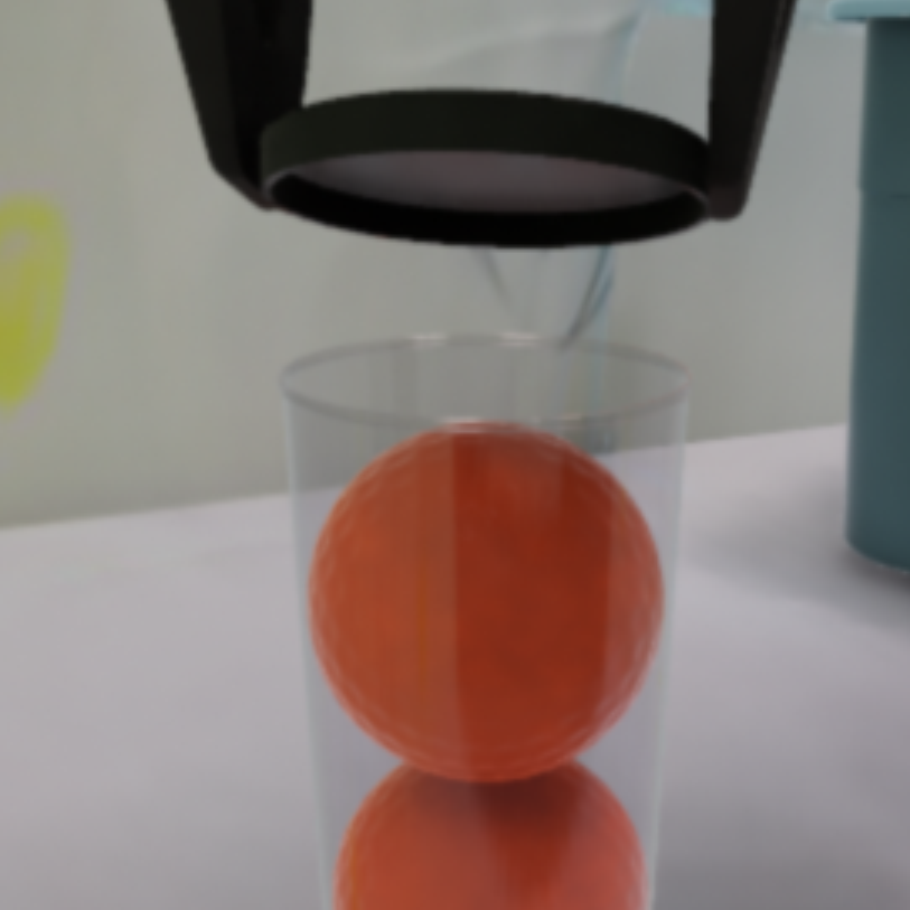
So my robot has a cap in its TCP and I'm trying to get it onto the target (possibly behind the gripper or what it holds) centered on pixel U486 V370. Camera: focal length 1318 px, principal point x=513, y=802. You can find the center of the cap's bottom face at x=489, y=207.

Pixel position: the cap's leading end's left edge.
x=264, y=198

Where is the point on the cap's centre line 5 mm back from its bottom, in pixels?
x=490, y=156

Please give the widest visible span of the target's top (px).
417 px

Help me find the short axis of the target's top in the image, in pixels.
87 px

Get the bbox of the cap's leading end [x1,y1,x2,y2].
[261, 151, 714, 248]

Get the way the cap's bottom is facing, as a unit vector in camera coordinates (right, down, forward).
[-0.04, 0.97, 0.23]

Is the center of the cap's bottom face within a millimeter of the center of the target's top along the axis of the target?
No

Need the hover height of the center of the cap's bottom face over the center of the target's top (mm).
16.7 mm

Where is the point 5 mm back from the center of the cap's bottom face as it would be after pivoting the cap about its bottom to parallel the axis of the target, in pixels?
x=488, y=155

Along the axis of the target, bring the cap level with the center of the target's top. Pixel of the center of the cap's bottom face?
x=489, y=371

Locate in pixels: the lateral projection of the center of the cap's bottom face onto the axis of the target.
x=485, y=207

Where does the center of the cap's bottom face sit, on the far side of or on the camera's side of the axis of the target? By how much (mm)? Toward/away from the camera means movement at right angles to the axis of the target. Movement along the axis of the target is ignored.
Camera's side, 0.5 mm

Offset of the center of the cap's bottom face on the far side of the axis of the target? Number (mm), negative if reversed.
-0.5

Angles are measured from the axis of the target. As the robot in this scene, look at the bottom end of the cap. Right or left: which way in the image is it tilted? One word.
left

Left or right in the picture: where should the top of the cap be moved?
Left

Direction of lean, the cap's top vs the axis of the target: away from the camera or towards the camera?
Away

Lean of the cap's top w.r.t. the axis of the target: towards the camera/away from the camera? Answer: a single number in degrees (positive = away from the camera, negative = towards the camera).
16

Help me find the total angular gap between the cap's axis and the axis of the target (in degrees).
16 deg
